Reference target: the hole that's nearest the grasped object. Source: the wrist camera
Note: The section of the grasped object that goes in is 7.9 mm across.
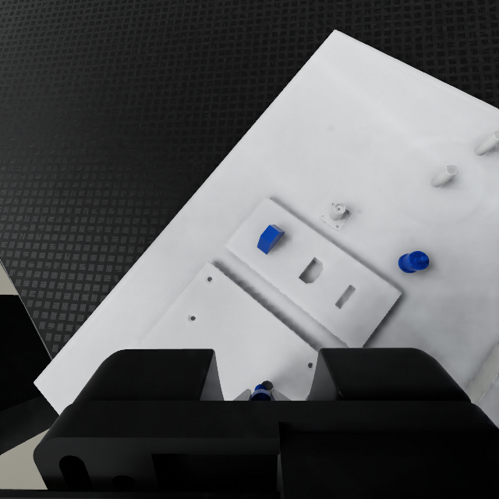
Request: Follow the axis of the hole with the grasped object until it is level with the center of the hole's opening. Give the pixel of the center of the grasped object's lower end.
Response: (261, 388)
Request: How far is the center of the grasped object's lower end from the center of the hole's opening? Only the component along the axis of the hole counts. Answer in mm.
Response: 5.3 mm
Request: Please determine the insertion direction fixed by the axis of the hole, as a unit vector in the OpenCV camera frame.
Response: [0.13, 0.20, 0.97]
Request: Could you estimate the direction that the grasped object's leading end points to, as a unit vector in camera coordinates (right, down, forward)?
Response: [0.03, 0.25, 0.97]
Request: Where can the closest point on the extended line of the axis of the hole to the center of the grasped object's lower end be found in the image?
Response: (266, 390)
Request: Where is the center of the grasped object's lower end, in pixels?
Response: (260, 390)
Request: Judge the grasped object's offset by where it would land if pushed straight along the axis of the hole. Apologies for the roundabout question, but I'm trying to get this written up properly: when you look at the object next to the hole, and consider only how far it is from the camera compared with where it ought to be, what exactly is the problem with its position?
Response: It's too far from the camera
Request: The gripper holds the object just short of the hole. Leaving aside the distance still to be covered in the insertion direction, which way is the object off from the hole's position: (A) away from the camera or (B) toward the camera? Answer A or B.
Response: A
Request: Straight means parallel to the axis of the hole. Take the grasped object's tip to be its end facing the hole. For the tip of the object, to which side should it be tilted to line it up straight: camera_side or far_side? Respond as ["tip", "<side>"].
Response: ["tip", "camera_side"]
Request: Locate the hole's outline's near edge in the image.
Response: (268, 381)
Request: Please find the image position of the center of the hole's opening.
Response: (267, 387)
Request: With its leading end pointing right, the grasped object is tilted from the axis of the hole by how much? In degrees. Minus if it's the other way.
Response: -4.9
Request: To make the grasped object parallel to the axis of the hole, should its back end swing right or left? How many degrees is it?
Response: 4.9° left
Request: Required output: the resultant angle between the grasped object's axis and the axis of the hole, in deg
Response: 6.4
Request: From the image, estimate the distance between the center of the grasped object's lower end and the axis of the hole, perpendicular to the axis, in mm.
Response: 3.9
